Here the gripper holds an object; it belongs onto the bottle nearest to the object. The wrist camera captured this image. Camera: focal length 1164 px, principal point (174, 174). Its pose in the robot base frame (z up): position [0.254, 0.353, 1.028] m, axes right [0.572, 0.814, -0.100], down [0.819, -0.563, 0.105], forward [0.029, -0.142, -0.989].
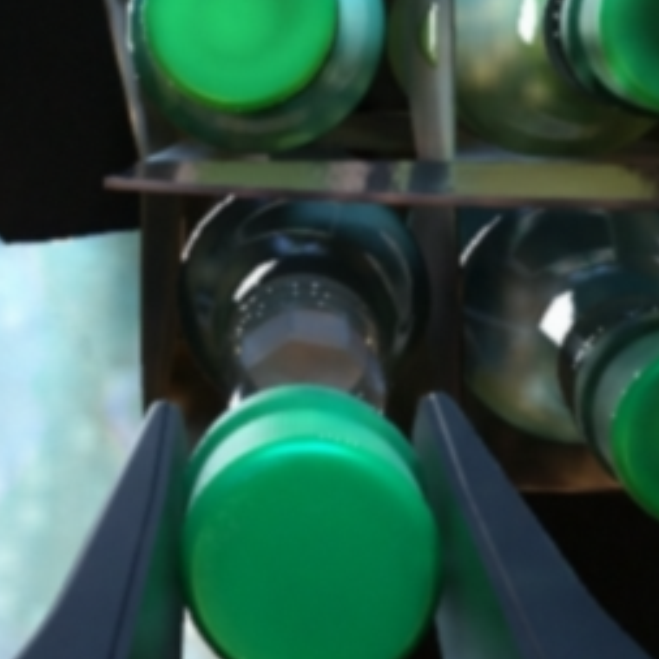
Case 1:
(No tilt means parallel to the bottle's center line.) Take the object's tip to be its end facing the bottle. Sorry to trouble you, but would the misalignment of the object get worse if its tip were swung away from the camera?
Yes
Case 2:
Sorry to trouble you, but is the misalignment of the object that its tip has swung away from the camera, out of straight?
Yes
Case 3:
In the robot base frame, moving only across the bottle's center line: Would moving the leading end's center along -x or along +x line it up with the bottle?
-x
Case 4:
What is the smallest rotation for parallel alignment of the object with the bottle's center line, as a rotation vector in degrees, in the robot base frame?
[2, 1, 0]
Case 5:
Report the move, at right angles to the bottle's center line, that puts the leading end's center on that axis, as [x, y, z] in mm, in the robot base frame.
[-0.9, 1.5, 0.0]
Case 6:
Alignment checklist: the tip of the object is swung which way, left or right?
left
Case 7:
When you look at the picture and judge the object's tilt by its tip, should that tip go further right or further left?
The tip should go further right.
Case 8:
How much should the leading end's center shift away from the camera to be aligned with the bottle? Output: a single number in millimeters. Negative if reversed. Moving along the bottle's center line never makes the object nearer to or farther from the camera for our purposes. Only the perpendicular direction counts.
-1.6
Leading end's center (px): (303, 499)
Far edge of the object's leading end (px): (306, 614)
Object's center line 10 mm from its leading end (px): (306, 533)
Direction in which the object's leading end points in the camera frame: [0.08, -0.07, 0.99]
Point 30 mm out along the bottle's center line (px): (310, 490)
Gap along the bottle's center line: 28.5 mm
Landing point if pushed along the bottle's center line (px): (301, 417)
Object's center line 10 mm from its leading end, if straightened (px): (303, 537)
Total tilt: 2.7°
